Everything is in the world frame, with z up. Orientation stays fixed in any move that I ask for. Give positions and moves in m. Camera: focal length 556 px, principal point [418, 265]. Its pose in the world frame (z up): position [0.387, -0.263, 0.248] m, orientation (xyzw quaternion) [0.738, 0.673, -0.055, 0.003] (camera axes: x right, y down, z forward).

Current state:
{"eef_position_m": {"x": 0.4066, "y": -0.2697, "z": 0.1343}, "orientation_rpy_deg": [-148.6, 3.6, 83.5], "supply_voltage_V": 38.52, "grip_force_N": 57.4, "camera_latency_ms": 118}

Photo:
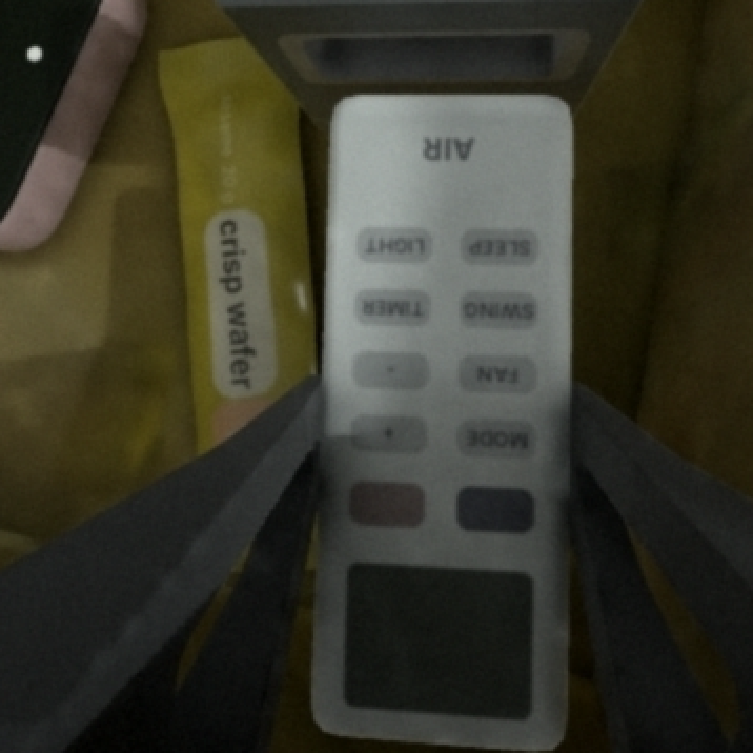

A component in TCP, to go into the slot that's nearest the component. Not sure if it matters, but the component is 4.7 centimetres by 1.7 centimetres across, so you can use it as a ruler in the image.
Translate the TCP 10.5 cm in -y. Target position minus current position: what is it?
{"x": 0.0000, "y": -0.1050, "z": 0.0000}

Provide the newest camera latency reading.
118 ms
